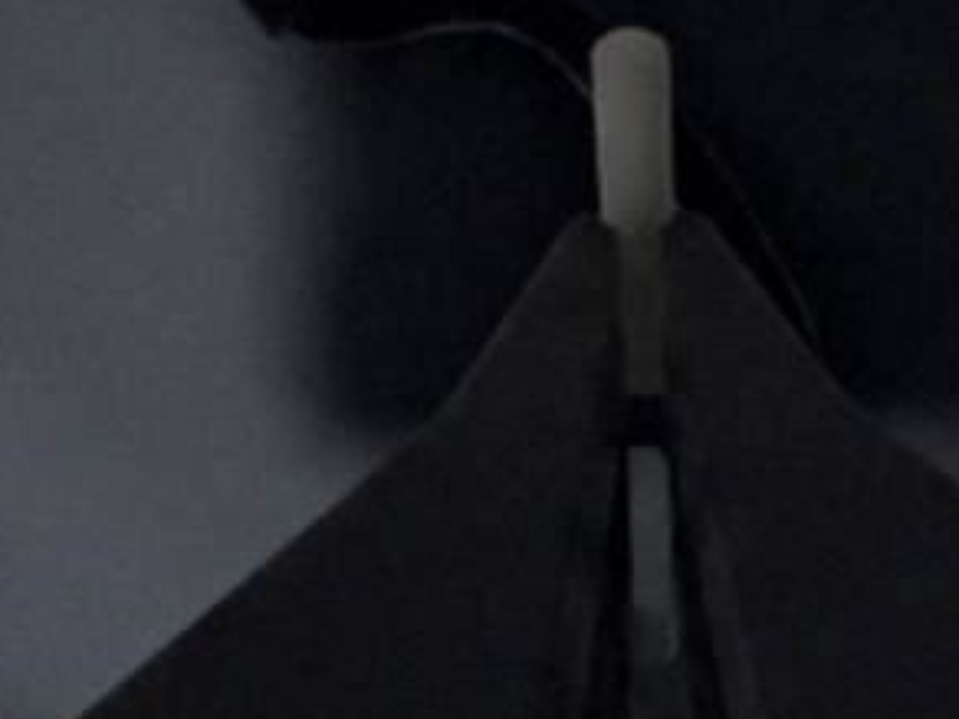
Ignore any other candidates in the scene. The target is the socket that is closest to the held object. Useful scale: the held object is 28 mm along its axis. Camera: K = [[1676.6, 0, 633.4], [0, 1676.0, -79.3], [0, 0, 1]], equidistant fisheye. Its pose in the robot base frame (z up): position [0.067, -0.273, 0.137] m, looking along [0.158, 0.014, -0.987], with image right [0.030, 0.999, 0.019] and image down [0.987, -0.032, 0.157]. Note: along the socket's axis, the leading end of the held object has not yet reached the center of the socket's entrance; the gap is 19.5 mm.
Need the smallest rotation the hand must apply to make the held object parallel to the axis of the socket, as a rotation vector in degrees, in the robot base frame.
[-2, -19, -8]
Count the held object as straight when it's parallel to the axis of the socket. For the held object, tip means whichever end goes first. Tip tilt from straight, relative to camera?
20° away from the camera.
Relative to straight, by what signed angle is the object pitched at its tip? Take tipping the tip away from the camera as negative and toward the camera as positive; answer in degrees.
-20°
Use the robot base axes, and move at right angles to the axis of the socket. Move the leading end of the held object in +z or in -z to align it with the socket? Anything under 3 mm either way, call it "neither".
+z
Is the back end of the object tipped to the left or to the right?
left
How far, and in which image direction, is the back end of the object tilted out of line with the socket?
6° to the left
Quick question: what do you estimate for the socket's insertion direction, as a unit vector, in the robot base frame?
[0.99, -0.13, 0.00]
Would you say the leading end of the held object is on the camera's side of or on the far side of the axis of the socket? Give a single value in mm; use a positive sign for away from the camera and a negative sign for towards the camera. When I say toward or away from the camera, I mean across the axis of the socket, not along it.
3.6
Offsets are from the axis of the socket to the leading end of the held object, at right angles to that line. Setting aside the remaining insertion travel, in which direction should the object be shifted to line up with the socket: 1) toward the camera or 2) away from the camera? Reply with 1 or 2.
1
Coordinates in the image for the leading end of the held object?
(644, 378)
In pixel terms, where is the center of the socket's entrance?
(617, 635)
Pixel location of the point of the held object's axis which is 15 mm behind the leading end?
(637, 212)
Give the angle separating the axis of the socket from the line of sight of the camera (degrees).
57
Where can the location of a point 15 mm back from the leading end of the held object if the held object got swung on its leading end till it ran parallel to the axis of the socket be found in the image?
(667, 178)
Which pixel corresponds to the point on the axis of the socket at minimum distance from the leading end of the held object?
(645, 400)
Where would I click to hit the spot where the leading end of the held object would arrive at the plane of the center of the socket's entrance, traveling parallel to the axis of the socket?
(618, 609)
